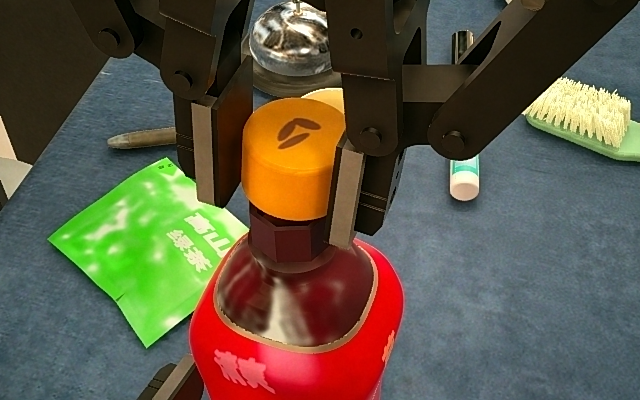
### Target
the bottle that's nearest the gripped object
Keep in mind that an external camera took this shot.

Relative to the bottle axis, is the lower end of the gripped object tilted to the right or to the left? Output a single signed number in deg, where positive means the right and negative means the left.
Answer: -5

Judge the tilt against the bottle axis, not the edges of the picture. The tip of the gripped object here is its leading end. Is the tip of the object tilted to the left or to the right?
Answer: The tip is tilted to the left.

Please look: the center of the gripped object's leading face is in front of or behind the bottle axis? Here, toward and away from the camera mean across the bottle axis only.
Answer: Behind

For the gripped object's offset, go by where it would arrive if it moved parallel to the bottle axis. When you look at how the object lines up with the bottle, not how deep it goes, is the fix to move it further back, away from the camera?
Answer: No
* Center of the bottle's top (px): (291, 197)
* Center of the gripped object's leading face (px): (296, 180)
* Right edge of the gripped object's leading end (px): (351, 181)
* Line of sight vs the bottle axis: 42 deg
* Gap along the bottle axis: 4.6 mm
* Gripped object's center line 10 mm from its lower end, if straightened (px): (295, 155)
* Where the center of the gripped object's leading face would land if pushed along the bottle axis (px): (297, 191)
